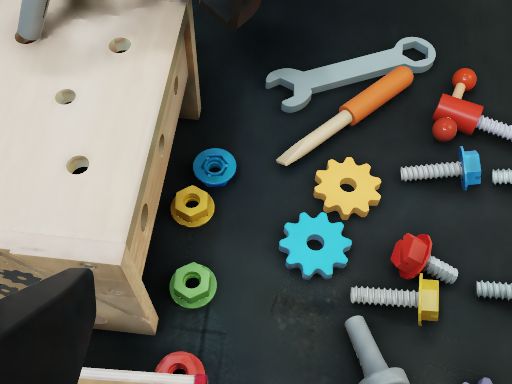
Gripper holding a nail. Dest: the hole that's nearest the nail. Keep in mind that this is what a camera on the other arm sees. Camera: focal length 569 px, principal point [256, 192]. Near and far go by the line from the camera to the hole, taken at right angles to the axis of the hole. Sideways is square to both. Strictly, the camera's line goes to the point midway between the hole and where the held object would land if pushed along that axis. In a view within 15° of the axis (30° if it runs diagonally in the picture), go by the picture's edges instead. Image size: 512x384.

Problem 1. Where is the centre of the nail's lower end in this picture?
[29, 33]
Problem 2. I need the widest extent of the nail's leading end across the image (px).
24
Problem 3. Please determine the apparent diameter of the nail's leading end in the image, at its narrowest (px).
14
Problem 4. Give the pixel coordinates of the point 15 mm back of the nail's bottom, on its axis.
[32, 14]
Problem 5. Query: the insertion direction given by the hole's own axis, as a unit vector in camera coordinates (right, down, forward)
[-0.02, 0.52, 0.85]
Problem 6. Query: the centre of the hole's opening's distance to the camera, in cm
40.8 cm
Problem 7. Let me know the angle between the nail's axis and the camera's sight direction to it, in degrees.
51.4
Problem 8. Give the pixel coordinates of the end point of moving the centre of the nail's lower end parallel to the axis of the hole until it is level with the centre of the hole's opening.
[31, 38]
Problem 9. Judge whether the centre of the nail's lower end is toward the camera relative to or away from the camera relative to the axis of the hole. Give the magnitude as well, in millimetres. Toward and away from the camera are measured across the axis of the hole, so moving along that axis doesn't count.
4.1 mm toward
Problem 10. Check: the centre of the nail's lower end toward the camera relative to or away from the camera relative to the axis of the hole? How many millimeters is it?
4.1 mm toward
